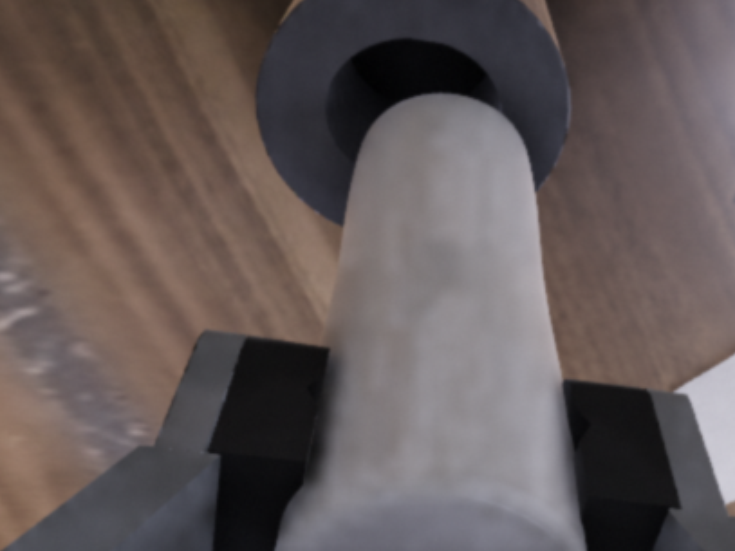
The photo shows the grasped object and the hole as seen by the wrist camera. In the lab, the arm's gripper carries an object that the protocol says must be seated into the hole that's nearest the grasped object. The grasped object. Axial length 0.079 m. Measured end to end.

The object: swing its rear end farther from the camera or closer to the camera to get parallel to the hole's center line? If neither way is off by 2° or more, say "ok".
ok

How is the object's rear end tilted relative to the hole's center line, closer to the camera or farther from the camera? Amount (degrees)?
Farther, 1°

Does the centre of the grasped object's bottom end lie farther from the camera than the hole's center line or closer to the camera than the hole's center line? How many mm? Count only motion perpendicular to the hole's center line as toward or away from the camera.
Farther, 8.2 mm

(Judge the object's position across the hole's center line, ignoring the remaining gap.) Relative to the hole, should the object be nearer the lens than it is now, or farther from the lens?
Nearer

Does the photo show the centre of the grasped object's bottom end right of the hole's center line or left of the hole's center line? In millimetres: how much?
Right, 6.2 mm

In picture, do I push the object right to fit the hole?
No

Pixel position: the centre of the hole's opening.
(413, 114)

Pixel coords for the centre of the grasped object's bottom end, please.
(444, 159)

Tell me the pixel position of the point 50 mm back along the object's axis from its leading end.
(437, 364)

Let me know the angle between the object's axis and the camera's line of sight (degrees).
32°

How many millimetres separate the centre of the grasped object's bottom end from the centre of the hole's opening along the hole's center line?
1.6 mm

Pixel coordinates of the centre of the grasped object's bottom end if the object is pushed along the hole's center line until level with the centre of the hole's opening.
(444, 155)

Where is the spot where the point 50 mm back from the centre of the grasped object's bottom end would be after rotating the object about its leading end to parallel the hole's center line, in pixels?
(438, 357)

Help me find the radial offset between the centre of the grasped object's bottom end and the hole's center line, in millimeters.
10.3 mm
